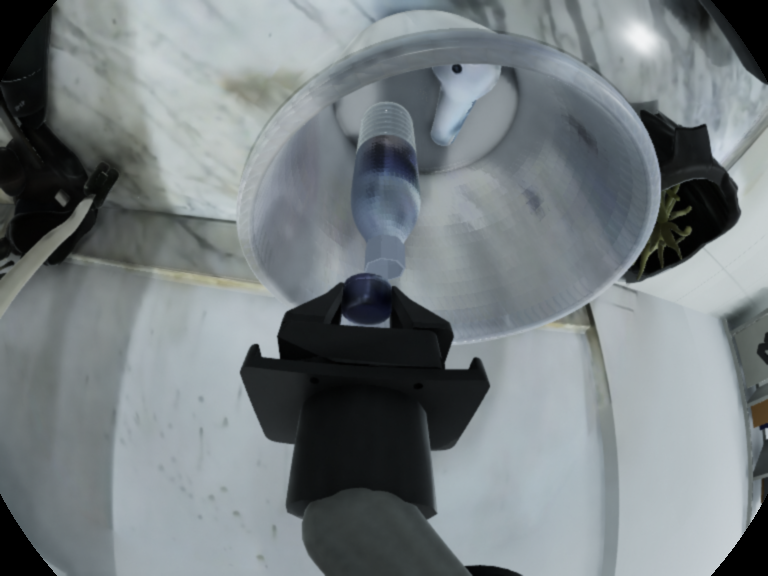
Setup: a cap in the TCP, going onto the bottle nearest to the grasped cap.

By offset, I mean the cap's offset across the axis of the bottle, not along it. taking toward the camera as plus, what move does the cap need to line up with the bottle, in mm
+7.1 mm
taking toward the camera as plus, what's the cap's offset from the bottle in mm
-7.1 mm
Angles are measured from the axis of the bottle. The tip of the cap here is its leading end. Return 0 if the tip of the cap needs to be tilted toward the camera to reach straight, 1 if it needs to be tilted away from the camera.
0
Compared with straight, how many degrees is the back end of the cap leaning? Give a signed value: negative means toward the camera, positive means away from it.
-6°
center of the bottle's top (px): (384, 269)
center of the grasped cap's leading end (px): (367, 285)
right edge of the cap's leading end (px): (391, 286)
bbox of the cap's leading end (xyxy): [344, 271, 390, 298]
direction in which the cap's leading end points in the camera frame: [0.02, -0.81, 0.58]
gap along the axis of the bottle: 9.4 mm
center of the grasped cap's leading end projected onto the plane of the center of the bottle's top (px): (368, 274)
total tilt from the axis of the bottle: 6 deg
